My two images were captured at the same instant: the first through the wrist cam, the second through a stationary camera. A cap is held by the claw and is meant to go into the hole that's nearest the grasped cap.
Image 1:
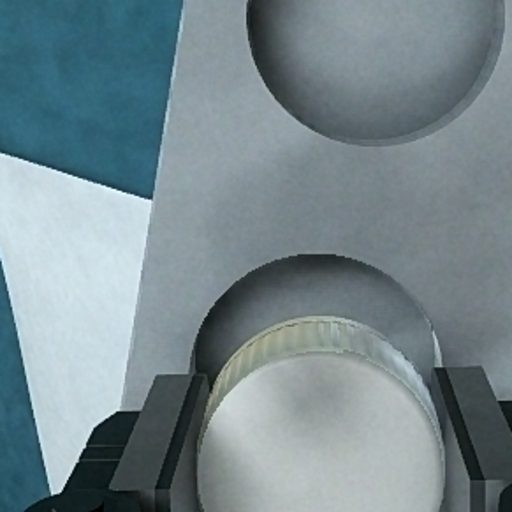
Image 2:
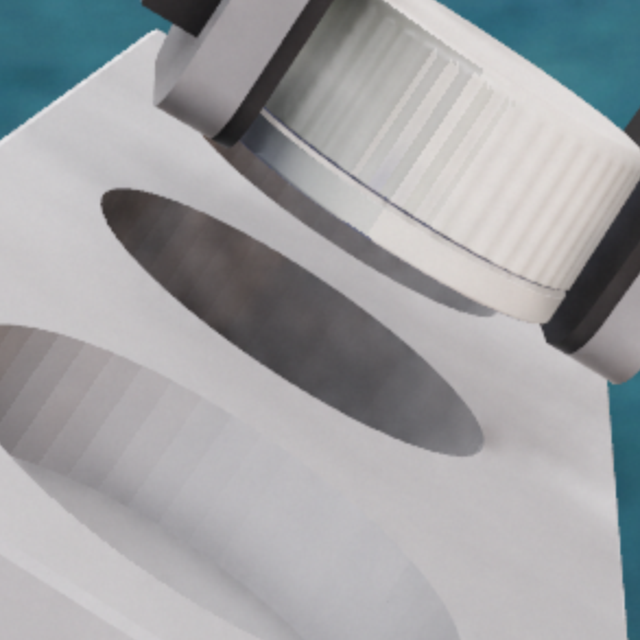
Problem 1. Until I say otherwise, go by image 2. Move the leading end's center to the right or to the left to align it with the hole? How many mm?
1.1 mm left
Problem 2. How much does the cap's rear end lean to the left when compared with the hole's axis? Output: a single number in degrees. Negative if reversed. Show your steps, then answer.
Leading end at (384, 214)
10 mm back along its center line: (450, 115)
If it were straight, that would be at (451, 116)
The difference has a component of 2.0 px to the left
At about 12.09 px/mm, that's 2.0 / 12.09 = 0.2 mm
Its rear end leans asin(0.2 / 10) = 1° that way, so its leading end points to the right
So: 1
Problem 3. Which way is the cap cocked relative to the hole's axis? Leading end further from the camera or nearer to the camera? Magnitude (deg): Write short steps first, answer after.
If it were straight, the cap would be seen about 80° from end-on
It's seen about 82° from end-on
Its rear end leans 82 - 80 = 2° further from the camera, so its leading end points nearer to the camera
So: 2 degrees nearer
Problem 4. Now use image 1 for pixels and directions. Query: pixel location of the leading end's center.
(320, 431)
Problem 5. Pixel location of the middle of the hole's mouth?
(316, 379)
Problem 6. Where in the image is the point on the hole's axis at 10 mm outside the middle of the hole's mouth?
(316, 402)
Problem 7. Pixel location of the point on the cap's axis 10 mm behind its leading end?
(320, 456)
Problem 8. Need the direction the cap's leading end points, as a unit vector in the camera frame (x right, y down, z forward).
[-0.01, -0.02, 1.00]
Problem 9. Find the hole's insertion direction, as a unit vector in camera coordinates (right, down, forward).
[-0.02, -0.06, 1.00]
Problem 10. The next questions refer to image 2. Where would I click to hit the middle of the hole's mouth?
(296, 319)
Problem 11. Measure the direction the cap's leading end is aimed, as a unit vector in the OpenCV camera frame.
[-0.56, 0.83, 0.08]
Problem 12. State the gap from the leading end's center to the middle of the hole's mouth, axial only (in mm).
12.3
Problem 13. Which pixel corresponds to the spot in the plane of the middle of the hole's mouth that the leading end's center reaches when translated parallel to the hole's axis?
(302, 334)
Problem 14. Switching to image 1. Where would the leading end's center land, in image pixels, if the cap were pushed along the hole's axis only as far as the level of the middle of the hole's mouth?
(319, 400)
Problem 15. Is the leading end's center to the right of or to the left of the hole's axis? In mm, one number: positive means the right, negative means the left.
0.3
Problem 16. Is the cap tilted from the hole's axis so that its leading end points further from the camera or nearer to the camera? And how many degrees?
2 degrees further
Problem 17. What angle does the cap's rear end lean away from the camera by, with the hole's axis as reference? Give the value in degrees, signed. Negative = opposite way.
-2
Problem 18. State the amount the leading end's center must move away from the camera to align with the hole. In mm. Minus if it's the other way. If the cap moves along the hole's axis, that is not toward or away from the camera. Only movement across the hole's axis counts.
-3.3
